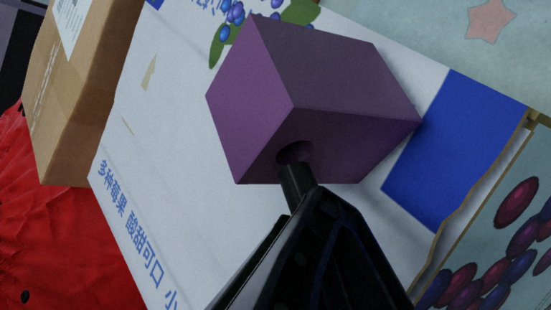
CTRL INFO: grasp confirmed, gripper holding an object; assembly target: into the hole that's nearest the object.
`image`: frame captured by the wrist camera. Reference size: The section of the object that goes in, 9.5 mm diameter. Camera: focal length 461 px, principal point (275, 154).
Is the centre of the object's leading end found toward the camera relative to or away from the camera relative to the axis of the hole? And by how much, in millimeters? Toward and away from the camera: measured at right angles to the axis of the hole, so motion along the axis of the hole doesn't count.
away, 1.6 mm
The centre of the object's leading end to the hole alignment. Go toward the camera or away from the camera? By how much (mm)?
toward, 1.6 mm
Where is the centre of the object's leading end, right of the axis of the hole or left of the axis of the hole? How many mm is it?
left, 2.2 mm
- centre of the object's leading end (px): (293, 171)
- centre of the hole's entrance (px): (294, 153)
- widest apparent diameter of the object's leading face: 33 px
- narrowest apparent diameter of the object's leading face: 16 px
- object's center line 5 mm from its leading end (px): (299, 186)
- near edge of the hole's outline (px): (290, 143)
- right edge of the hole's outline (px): (313, 144)
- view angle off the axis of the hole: 60 degrees
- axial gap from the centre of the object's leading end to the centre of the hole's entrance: 4.0 mm
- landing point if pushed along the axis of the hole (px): (288, 159)
